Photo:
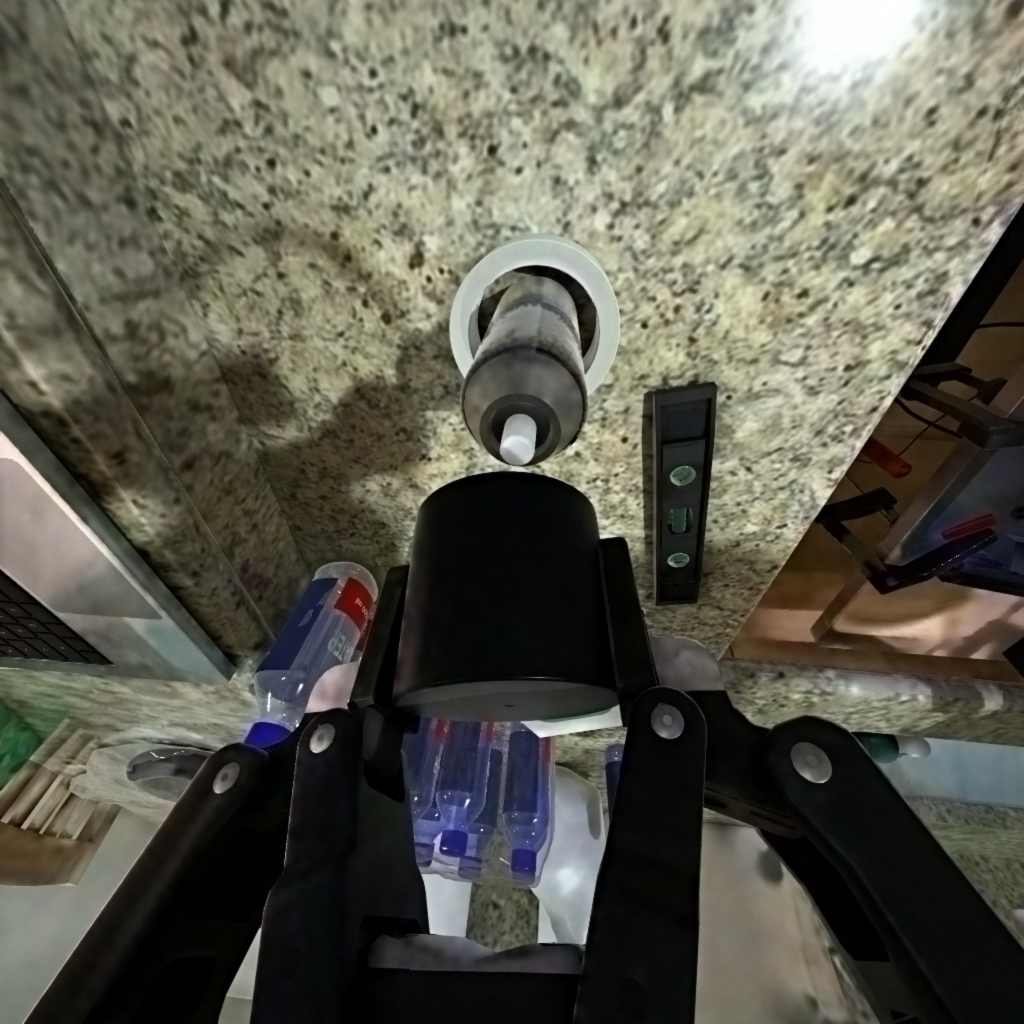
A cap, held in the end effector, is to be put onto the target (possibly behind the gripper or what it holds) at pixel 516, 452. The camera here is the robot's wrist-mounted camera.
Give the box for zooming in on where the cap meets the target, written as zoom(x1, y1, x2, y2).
zoom(330, 380, 620, 670)
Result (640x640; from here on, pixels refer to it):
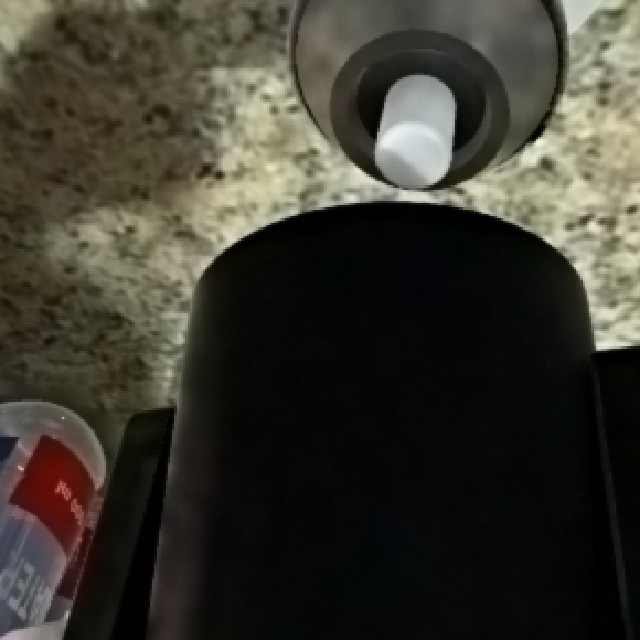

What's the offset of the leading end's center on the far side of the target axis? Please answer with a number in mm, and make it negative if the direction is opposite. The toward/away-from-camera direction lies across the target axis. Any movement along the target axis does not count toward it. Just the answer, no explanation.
+6

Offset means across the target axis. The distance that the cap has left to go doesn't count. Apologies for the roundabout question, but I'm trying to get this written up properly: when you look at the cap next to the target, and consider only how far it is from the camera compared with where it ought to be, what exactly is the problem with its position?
It's too far from the camera

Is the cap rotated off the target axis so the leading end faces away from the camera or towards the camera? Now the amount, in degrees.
towards, 15°

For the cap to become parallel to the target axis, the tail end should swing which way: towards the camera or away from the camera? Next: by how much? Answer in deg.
towards, 15°

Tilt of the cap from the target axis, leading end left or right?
left

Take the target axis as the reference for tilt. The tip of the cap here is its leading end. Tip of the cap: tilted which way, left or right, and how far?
8° to the left

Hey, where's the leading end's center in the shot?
[390, 327]

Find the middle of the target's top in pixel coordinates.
[412, 159]

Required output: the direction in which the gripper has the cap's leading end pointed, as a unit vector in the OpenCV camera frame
[-0.02, -0.82, 0.57]

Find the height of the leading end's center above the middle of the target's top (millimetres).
32 mm

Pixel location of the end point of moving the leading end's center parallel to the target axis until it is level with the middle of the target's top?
[409, 191]

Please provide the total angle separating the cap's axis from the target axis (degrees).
17°
